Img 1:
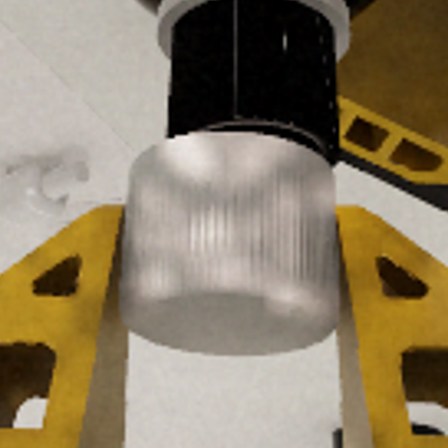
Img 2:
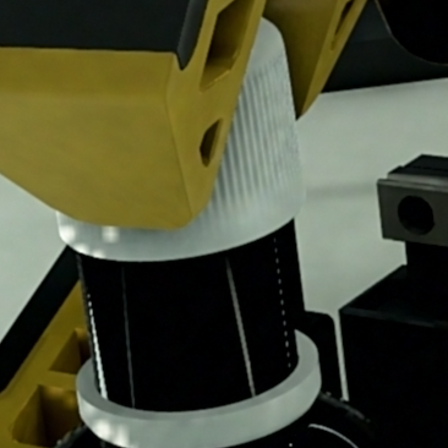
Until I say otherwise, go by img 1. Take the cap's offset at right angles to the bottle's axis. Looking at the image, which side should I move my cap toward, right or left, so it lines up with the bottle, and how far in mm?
Right, 2.7 mm
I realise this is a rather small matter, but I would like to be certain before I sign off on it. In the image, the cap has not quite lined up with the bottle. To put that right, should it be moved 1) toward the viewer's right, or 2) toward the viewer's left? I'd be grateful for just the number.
1
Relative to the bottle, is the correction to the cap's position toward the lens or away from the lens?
Toward the lens
